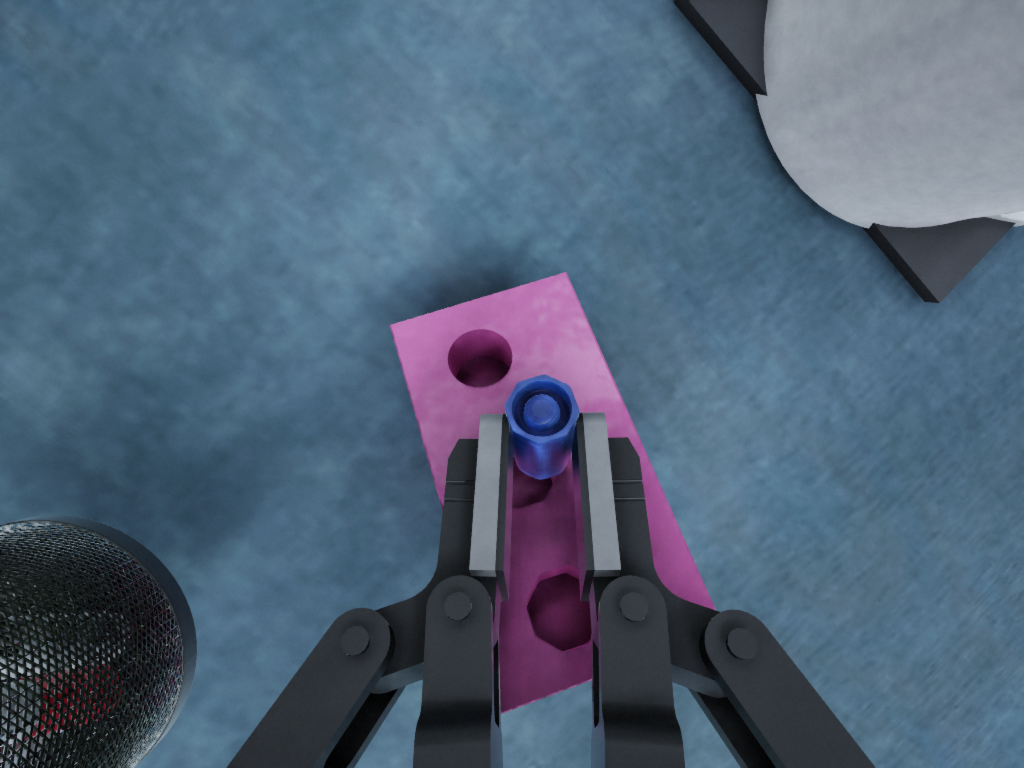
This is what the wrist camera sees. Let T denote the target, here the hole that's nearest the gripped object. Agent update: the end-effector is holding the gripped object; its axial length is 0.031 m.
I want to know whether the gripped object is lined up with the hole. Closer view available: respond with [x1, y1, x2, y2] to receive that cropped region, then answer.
[450, 370, 670, 590]
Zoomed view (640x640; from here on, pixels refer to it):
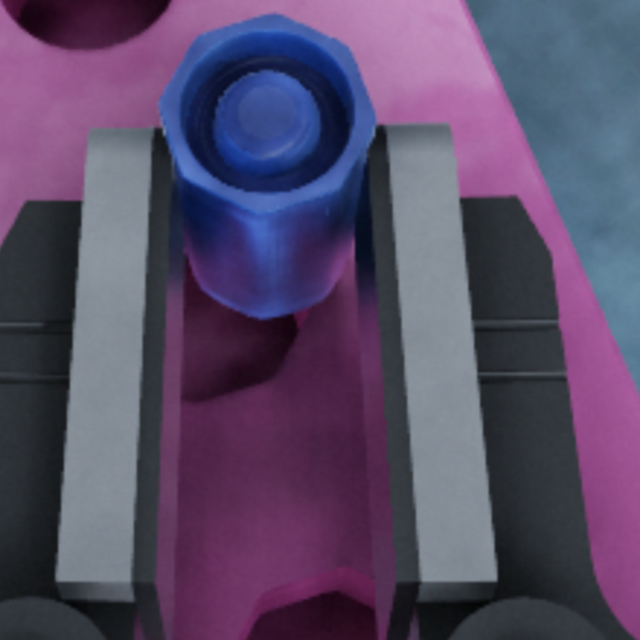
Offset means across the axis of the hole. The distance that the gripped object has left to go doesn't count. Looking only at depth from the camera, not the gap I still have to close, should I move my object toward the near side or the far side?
Toward the near side.
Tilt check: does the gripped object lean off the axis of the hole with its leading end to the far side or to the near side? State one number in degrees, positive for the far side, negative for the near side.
-1
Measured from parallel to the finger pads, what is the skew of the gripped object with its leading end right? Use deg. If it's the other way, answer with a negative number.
0
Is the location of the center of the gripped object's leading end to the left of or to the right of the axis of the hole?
right
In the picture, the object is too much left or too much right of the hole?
Too much right
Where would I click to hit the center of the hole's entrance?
x=202, y=295
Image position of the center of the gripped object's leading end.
x=267, y=237
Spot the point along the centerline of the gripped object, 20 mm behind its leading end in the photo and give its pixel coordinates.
x=267, y=161
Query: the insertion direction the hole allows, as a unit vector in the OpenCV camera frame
[0.03, 0.40, 0.91]
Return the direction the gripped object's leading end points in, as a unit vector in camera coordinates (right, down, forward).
[0.05, 0.41, 0.91]
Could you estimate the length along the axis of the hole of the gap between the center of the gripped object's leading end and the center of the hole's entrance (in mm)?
9.8
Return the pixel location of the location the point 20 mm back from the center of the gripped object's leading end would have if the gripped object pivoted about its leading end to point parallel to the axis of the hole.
x=270, y=163
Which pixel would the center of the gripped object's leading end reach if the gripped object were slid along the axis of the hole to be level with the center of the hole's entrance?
x=266, y=267
